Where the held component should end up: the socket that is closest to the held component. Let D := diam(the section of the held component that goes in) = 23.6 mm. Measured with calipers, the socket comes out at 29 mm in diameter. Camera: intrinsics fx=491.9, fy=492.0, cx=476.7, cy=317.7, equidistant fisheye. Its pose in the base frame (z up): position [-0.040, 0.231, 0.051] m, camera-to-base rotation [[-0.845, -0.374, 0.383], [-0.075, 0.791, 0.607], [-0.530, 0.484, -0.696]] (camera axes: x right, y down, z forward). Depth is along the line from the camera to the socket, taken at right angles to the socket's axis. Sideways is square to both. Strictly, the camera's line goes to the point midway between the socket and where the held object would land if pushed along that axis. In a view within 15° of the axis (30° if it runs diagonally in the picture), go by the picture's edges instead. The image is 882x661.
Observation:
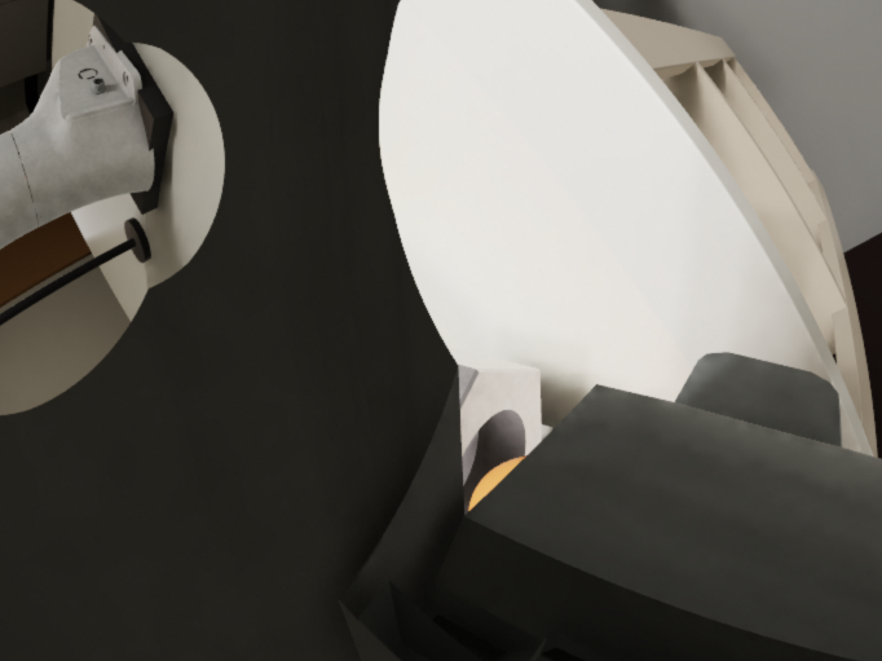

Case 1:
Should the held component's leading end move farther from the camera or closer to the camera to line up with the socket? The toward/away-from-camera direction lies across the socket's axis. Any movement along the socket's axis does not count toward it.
farther
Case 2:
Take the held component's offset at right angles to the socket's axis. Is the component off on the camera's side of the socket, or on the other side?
the camera's side
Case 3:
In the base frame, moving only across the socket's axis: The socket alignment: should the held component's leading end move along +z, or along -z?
-z
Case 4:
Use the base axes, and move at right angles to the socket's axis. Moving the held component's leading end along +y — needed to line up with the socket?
yes
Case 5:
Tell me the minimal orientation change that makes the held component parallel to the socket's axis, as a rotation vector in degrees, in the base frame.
[0, 1, 1]
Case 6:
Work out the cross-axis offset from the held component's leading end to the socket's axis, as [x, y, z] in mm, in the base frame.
[-2.1, 8.5, -10.0]
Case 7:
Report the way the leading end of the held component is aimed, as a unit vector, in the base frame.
[0.97, 0.23, 0.01]
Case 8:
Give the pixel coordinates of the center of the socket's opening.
(490, 480)
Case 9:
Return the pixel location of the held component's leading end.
(477, 496)
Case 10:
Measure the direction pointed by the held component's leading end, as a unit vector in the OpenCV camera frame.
[-0.85, -0.17, 0.51]
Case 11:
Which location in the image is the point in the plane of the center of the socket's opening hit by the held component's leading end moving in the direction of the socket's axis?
(454, 486)
